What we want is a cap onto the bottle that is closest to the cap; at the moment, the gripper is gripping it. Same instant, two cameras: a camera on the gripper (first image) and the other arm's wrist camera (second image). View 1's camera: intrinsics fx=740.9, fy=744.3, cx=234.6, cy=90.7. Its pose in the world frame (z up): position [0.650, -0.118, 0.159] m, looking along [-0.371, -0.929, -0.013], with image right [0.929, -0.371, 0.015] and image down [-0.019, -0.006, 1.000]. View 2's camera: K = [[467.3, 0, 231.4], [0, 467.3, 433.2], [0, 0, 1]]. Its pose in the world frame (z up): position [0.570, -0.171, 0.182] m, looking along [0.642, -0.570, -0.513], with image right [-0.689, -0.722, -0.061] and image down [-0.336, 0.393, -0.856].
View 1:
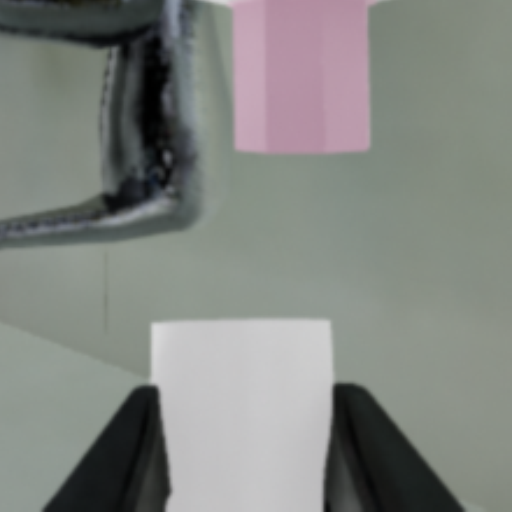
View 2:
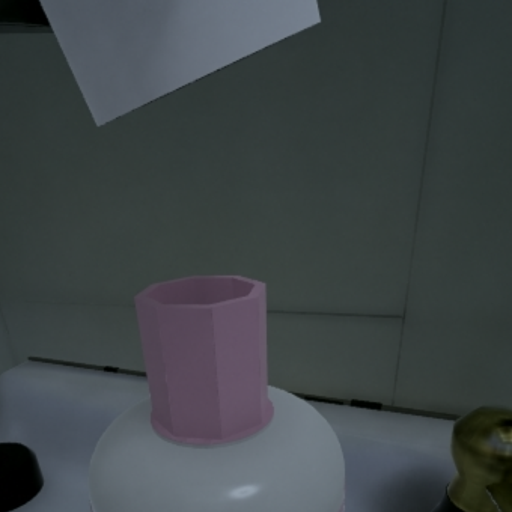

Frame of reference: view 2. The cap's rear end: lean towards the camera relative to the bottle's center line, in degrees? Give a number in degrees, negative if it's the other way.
+6
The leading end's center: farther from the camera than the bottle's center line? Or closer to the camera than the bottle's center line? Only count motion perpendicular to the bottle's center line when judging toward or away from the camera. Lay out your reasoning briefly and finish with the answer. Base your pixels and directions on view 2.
View 2: leading end at (204, 76), bottle at (200, 289)
View 1: leading end at (241, 322), bottle at (303, 148)
Let g be the gap along the axis, d the offset away from view 2's camera, and s the offset to the right in view 2
s ≈ 2.6 mm
In view 2 it looks 20.3 mm out along the axis: 0.97 g + 0.23 d = 20.3
In view 1 it looks -8.7 mm across the axis (right is positive): 0.92 d - 0.4 s = -8.7
Solving: g = 22.9 mm, d = -8.3 mm
Answer: closer
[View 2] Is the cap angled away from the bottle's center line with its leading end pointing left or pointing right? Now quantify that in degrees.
right, 17°
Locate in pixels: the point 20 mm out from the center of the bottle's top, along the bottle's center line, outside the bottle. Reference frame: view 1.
(306, 299)
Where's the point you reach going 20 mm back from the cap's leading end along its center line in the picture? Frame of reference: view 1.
(244, 491)
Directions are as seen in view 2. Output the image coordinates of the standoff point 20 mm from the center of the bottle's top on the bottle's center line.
(183, 118)
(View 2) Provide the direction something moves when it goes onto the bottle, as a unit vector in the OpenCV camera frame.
[0.06, 0.86, 0.51]
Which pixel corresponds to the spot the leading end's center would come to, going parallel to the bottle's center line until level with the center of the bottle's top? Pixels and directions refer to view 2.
(220, 304)
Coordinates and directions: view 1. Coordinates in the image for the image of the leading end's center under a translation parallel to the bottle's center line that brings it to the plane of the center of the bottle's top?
(238, 149)
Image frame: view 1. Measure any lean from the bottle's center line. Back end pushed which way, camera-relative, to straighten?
Away from the camera.
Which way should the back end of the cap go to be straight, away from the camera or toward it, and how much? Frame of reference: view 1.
Away from the camera, 18 degrees.
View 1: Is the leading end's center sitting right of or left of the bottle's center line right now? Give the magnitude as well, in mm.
left, 8.7 mm
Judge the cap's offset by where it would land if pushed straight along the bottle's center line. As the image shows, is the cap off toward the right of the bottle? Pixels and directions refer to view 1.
No
